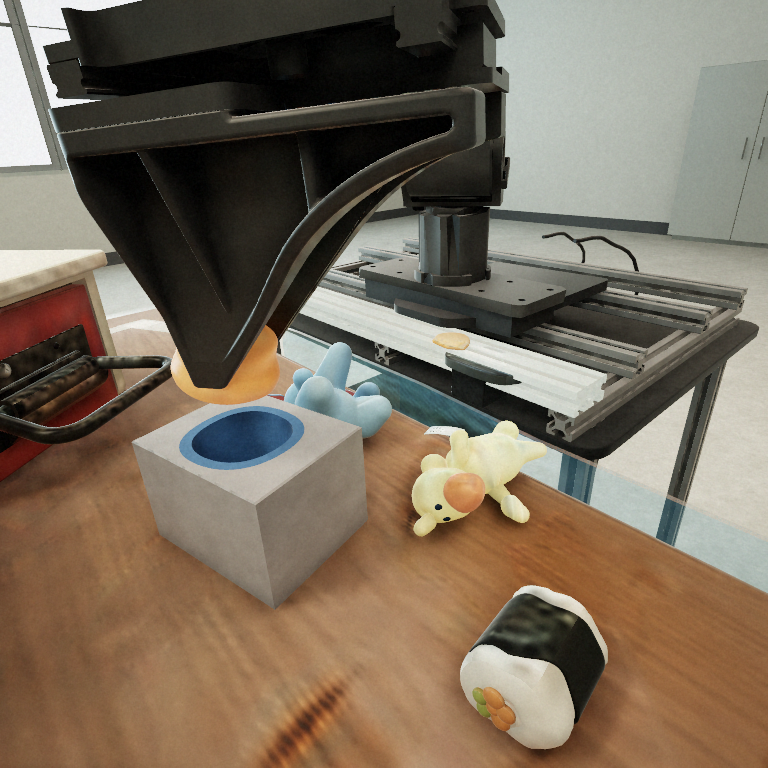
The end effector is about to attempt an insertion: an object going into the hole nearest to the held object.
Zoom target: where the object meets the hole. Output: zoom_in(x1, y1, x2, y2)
zoom_in(120, 320, 330, 530)
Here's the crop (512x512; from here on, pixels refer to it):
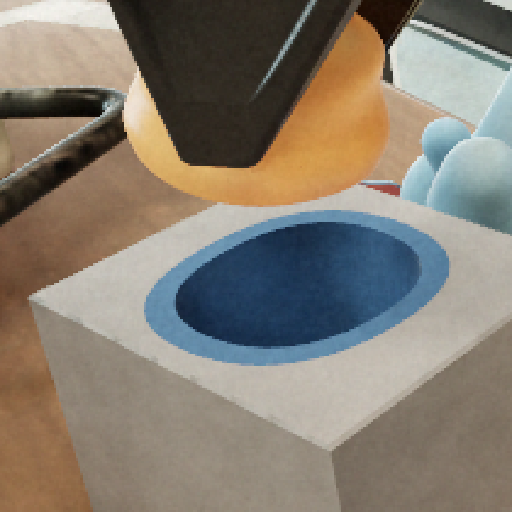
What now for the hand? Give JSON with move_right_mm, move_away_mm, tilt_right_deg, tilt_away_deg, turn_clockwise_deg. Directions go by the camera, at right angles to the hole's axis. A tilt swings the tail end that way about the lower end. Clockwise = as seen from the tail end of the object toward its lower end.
{"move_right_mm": 2.1, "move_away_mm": 3.2, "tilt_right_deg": -10, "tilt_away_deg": 8, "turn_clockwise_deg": 0}
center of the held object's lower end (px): (261, 145)
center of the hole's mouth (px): (300, 279)
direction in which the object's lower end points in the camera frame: [-0.18, 0.85, 0.50]
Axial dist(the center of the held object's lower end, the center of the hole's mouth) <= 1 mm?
no
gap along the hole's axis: 27.0 mm
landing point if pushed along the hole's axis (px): (289, 291)
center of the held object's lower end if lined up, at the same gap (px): (273, 135)
